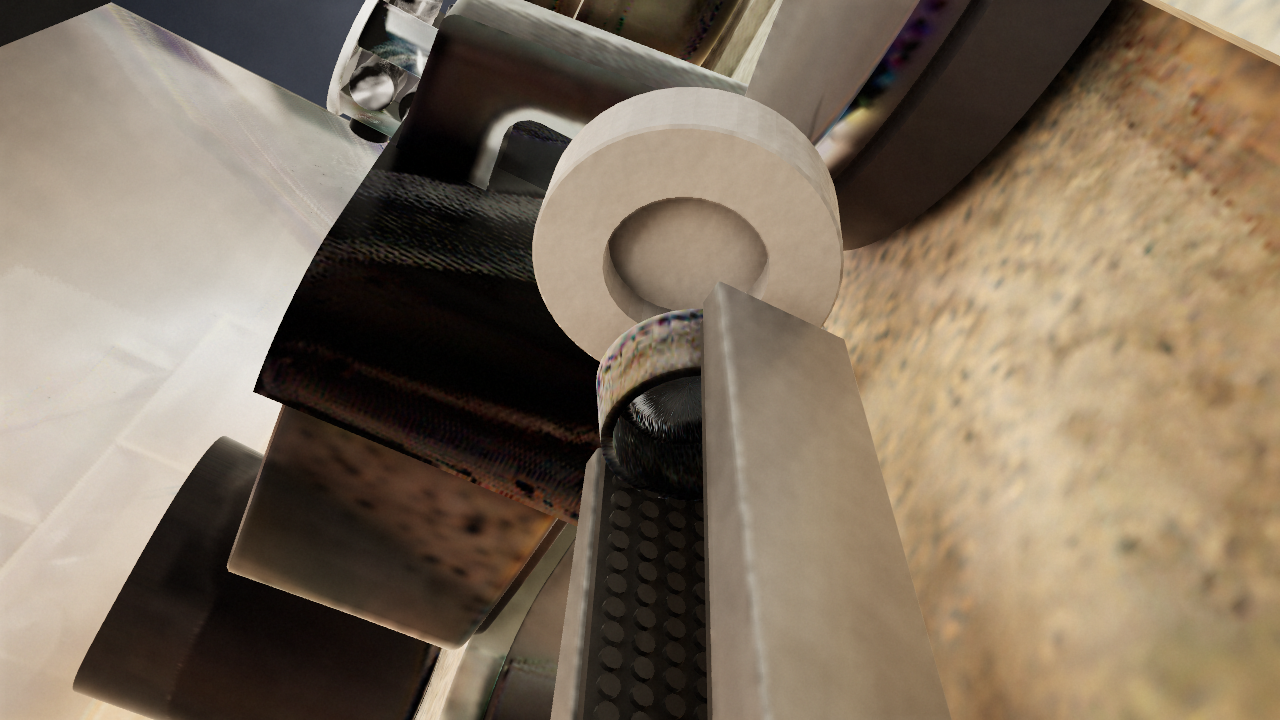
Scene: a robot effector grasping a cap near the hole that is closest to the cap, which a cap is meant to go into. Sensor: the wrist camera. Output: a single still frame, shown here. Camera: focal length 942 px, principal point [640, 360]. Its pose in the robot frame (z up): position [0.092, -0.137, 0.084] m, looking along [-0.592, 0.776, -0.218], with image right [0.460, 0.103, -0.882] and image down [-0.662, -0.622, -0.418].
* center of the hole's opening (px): [685, 270]
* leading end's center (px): [687, 373]
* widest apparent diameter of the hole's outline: 167 px
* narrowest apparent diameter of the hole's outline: 139 px
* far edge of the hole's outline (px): [678, 337]
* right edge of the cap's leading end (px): [778, 372]
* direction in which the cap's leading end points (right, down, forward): [-0.08, -0.69, 0.72]
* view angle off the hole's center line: 33.4 deg
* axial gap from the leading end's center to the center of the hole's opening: 29.0 mm
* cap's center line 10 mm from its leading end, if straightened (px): [683, 415]
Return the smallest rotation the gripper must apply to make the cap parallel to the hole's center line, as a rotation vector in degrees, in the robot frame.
[-12, 0, 0]
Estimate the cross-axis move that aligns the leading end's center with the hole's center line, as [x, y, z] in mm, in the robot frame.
[-0.7, 0.0, 2.2]
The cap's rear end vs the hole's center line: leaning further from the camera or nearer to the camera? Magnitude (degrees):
4.7 deg further
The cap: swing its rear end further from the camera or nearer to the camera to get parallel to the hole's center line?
nearer
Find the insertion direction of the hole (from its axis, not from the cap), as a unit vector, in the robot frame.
[0.00, 1.00, 0.00]
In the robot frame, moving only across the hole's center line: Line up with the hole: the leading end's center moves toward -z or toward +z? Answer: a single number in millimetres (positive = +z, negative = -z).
2.2
